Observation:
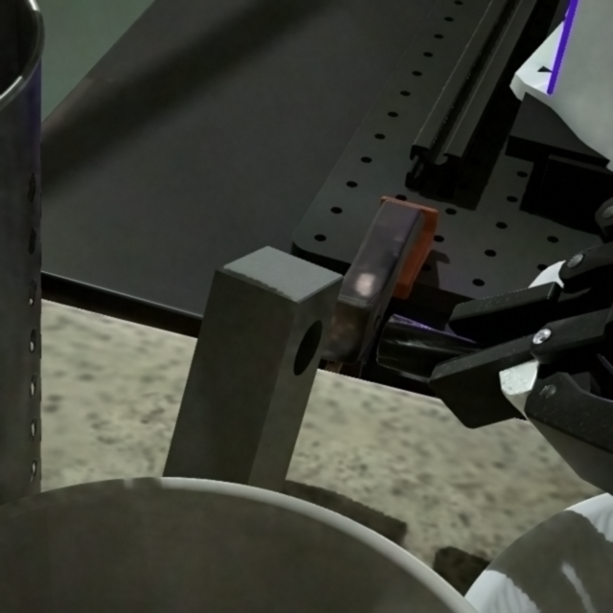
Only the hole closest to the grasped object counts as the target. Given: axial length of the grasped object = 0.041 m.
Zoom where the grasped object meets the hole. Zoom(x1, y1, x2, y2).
zoom(260, 230, 480, 450)
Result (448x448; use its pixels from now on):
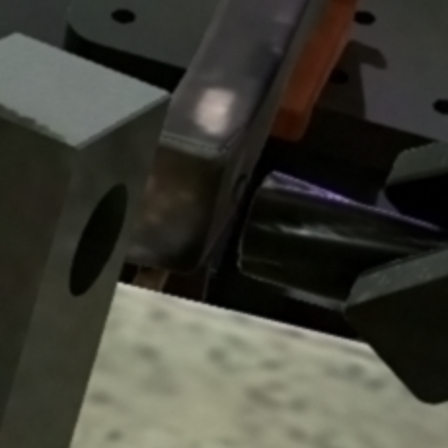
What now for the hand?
Swing the grasped object's tail end 3.4° down in the image and 3.7° toward the camera, pivoting on its leading end. Shift the grasped object 11.0 mm down in the image and 3.7 mm toward the camera. Then guide it straight in.
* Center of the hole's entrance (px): (98, 239)
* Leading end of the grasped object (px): (252, 220)
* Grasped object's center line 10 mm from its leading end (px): (317, 242)
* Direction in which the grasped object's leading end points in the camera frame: [-0.92, -0.31, 0.22]
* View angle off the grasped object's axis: 80.5°
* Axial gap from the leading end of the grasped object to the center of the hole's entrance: 19.2 mm
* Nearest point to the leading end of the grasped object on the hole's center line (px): (218, 289)
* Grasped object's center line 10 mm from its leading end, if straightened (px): (315, 245)
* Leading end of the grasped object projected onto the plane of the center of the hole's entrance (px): (133, 172)
